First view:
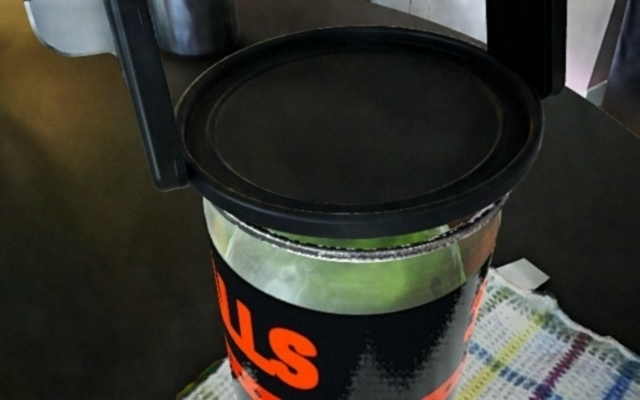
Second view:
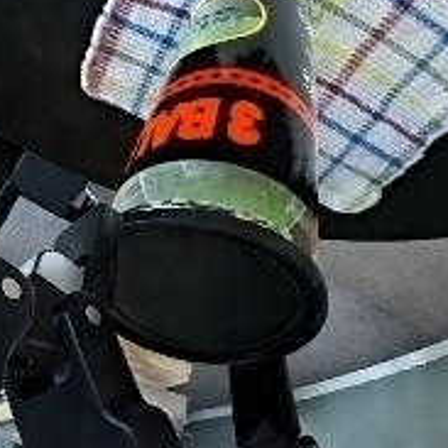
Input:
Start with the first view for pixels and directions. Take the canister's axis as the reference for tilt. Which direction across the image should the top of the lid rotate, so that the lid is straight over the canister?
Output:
Right
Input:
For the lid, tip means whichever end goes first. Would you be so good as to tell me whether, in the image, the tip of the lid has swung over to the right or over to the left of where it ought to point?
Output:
It has swung 3° over to the right.
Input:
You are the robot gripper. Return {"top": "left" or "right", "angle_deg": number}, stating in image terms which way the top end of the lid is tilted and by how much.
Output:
{"top": "left", "angle_deg": 3}
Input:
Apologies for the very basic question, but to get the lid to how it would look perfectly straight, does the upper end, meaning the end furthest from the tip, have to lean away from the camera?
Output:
No
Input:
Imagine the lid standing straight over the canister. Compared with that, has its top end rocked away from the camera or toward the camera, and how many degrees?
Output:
Away from the camera, 2 degrees.
